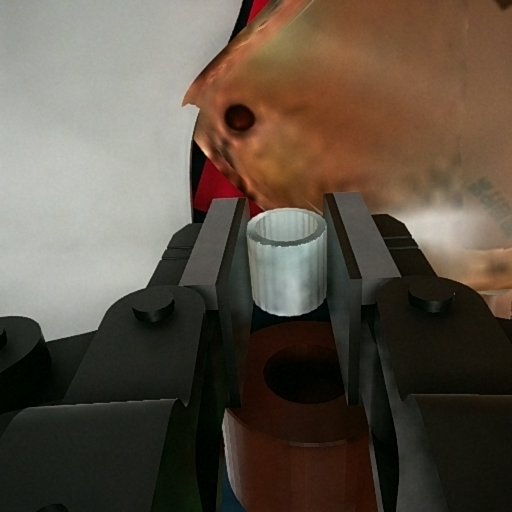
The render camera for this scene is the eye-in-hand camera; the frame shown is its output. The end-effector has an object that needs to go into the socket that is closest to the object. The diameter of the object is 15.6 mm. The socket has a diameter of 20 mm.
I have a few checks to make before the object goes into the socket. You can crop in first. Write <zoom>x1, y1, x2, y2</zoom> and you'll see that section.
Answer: <zoom>190, 160, 490, 460</zoom>
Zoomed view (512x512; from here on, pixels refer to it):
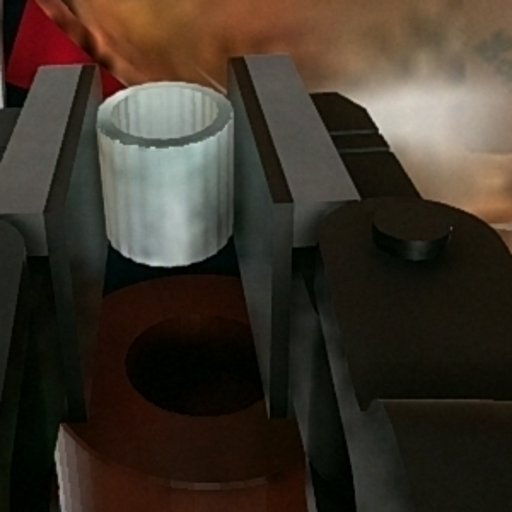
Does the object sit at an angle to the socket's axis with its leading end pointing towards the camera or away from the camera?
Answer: away
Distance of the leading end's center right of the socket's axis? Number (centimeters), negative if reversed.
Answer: -0.37
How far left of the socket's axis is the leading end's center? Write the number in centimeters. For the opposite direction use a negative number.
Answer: +0.37
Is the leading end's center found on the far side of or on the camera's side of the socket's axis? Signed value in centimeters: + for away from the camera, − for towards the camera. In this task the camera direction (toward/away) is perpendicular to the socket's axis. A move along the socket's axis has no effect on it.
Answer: +0.18
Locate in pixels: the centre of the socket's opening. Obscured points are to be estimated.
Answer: [201, 361]
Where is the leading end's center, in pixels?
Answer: [169, 229]
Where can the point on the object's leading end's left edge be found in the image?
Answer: [105, 230]
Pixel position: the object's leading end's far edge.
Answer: [169, 193]
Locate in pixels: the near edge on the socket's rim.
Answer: [203, 417]
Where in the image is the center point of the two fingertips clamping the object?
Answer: [167, 160]
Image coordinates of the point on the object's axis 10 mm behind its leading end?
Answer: [166, 160]
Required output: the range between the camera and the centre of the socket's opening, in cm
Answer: 11.1 cm
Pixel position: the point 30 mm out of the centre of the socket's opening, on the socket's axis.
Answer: [199, 156]
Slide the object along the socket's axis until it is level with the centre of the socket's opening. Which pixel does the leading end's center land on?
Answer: [172, 352]
